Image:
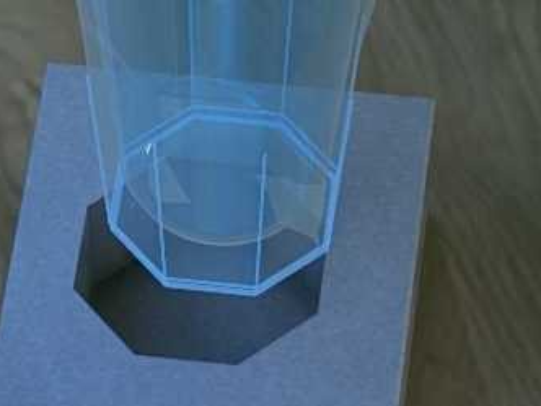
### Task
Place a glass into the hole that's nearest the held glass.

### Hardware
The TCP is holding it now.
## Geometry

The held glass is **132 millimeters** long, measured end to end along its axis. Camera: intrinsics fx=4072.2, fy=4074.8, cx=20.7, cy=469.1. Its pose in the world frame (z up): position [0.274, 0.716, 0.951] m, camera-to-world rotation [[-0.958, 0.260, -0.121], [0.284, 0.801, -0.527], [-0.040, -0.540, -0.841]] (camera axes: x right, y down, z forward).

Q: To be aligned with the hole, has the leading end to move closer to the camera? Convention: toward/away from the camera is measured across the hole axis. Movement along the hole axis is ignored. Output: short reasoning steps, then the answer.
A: Leading end at (224, 205), hole at (201, 259)
Gap along the axis ≈ 3.0 mm
Pushed straight in, it lands at (224, 212)
Its miss has a component of 46.6 px farther from the camera
Scale that way ≈ 3.09 px/mm
Offset = 46.6 / 3.09 = 15.1 mm
Answer: Yes

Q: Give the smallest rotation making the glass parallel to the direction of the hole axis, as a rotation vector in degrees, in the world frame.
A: [0, 1, 0]

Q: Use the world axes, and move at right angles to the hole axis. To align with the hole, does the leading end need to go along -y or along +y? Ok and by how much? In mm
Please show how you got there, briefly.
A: Move right ≈ -6.0 mm, along [-0.95, 0.31, 0.00]
Move farther from the camera ≈ -15.1 mm, along [-0.31, -0.95, 0.00]
y: -6.0 × 0.31 + -15.1 × -0.95 = 12.5 mm
Answer: +y, 12.5 mm

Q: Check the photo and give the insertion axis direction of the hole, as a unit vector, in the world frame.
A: [0.00, 0.00, -1.00]

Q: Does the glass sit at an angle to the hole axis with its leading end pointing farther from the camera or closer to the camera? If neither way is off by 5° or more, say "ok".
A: ok

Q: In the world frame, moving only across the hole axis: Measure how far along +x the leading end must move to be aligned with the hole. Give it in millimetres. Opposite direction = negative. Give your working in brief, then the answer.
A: Move right ≈ -6.0 mm, along [-0.95, 0.31, 0.00]
Move farther from the camera ≈ -15.1 mm, along [-0.31, -0.95, 0.00]
x: -6.0 × -0.95 + -15.1 × -0.31 = 10.4 mm
Answer: 10.4

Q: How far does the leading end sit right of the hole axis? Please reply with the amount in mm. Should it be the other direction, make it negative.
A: 6.0

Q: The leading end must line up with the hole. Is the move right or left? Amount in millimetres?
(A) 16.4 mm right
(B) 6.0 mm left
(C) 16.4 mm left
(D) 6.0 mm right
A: B

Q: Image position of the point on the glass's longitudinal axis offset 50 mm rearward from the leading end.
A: (226, 86)

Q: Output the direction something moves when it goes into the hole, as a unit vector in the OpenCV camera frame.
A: [0.04, 0.54, 0.84]
